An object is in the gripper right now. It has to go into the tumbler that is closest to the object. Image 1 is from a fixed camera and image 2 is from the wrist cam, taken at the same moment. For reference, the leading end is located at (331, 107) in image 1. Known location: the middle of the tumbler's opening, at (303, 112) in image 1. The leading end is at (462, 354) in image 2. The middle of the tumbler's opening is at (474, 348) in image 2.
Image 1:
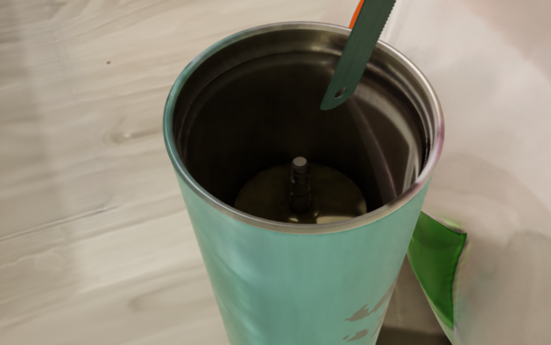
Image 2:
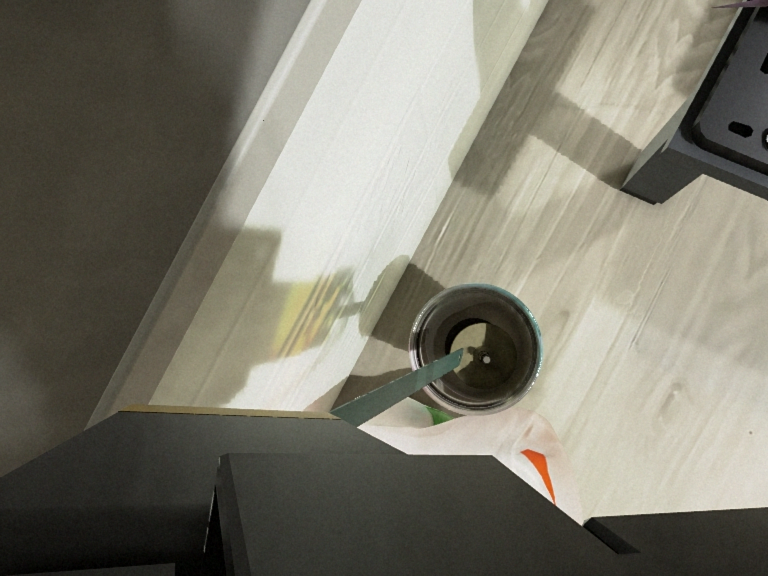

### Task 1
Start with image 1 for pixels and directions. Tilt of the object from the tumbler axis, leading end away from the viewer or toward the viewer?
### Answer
Away
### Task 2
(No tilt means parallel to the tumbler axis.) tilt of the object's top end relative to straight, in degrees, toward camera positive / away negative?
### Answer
+3°
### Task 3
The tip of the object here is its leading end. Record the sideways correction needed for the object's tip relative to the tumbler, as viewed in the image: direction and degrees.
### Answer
Right, 12°
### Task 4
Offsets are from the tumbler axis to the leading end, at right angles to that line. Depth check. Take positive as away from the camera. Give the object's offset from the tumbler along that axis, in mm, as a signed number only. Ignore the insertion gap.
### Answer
-1.6
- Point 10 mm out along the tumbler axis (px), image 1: (304, 91)
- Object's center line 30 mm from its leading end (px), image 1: (359, 43)
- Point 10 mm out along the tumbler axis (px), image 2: (473, 348)
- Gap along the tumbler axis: 4.9 mm
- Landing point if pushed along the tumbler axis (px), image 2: (462, 354)
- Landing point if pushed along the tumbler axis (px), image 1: (330, 118)
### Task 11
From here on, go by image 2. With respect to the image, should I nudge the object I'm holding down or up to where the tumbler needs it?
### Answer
up
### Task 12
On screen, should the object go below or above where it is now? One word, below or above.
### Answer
above
